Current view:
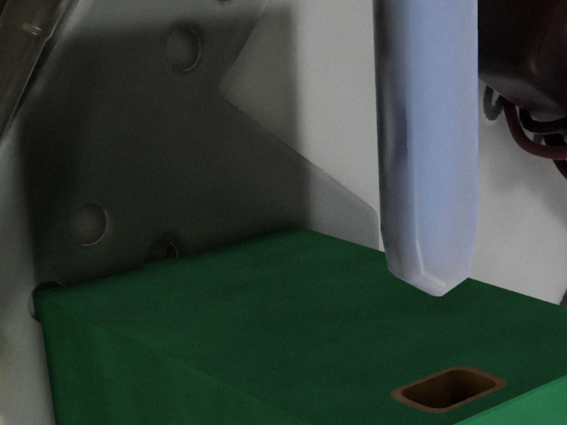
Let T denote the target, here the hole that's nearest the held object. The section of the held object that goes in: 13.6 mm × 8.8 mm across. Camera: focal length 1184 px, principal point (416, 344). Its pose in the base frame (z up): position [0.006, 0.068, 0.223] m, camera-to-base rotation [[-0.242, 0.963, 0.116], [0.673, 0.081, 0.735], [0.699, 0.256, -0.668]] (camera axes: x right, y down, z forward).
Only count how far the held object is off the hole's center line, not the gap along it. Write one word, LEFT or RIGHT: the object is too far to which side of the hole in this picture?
LEFT

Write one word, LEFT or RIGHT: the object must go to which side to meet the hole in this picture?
RIGHT

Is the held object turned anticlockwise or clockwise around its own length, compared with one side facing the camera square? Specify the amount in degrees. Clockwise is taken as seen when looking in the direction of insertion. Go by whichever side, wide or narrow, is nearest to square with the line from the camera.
32° anticlockwise

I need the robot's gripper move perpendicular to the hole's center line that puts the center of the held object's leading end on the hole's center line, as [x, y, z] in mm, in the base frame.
[-0.7, 1.9, 1.2]

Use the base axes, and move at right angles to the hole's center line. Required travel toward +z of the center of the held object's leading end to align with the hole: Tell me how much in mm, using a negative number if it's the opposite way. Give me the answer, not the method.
+1

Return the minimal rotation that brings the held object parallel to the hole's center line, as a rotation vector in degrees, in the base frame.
[0, 1, 0]

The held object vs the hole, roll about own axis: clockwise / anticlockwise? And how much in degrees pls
12° clockwise

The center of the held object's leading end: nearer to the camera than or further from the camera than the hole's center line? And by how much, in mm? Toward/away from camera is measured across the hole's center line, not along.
1 mm nearer

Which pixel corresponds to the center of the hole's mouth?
(449, 388)

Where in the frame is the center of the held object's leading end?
(433, 292)

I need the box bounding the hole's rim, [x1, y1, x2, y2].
[401, 369, 495, 408]

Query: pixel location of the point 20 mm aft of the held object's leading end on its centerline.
(430, 159)

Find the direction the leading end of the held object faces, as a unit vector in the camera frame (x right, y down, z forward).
[0.03, 0.93, 0.36]

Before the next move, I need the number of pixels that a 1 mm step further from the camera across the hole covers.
2.6

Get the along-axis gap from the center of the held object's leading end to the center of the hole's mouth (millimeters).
16

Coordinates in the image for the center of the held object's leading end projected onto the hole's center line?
(448, 290)

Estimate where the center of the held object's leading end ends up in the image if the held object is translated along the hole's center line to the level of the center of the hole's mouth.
(434, 390)
